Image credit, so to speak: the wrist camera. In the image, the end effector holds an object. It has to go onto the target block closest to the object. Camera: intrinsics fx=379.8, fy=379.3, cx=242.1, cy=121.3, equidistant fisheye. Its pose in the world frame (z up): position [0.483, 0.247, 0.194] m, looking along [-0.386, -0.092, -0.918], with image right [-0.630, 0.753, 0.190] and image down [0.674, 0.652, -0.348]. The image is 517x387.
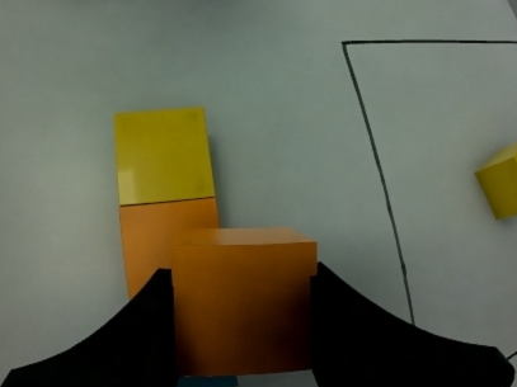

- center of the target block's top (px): (173, 251)
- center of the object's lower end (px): (236, 279)
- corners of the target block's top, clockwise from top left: (117, 206), (216, 196), (230, 294), (129, 306)
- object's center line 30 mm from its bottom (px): (242, 303)
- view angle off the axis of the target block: 1°

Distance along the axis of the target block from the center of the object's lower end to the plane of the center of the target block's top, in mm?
Can't tell exactly from nearly end-on: roughly 3 to 19 mm. A look from the side would help.
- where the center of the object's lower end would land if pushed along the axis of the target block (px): (231, 278)

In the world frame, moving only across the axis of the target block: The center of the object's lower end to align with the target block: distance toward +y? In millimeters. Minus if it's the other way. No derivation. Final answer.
-24.8

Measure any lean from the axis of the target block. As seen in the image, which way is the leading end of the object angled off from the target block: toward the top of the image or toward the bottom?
top

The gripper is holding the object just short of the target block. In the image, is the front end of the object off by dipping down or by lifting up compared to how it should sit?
up

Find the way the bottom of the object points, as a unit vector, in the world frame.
[-0.21, -0.04, -0.98]

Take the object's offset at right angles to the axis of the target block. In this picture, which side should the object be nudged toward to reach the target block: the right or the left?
It should be nudged toward the left.

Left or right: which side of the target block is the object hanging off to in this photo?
right

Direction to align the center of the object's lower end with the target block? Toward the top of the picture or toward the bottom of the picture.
up

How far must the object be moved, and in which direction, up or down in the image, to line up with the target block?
10.5 mm up

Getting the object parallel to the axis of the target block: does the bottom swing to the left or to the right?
left

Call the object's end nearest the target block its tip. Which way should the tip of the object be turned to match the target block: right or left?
Left

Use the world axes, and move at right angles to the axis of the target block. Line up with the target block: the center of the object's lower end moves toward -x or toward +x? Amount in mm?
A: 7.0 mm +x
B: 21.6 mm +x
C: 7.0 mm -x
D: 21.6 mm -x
A

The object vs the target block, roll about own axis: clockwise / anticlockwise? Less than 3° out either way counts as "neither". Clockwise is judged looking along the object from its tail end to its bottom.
clockwise

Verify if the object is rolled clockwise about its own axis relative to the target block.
yes

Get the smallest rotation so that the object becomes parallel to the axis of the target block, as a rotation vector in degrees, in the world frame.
[3, -12, 0]
